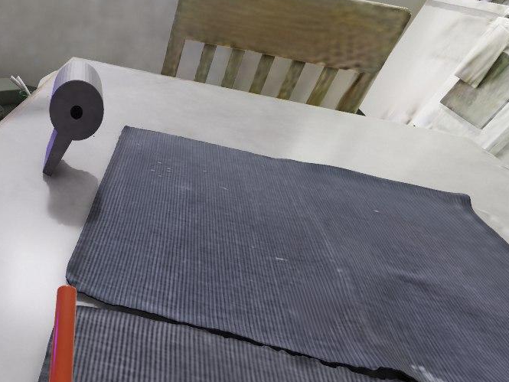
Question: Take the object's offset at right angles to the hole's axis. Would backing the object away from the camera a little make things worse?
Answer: No

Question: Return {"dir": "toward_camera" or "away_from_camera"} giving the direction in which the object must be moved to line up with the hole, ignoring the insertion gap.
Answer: {"dir": "away_from_camera"}

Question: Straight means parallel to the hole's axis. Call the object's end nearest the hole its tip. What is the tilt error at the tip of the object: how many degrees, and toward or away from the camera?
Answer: 10.3° toward the camera
